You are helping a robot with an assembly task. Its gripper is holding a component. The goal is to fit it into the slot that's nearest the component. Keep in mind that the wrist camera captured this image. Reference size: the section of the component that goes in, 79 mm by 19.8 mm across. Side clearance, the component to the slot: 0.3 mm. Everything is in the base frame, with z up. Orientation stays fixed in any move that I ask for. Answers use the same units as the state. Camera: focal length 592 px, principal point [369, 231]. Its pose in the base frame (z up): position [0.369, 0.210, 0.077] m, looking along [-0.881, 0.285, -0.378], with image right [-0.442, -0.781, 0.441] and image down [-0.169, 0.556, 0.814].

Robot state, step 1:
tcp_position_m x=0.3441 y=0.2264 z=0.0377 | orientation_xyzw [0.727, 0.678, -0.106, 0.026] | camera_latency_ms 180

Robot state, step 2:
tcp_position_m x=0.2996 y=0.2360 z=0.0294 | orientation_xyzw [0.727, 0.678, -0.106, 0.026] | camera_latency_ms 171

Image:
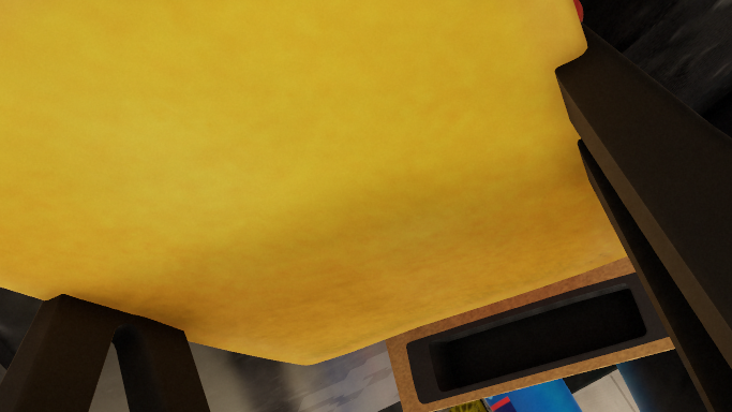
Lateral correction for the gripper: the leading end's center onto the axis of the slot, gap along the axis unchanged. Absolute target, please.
x=0.2996 y=0.2465 z=0.0381
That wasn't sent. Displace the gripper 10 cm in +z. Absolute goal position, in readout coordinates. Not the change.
x=0.2996 y=0.2360 z=0.1294
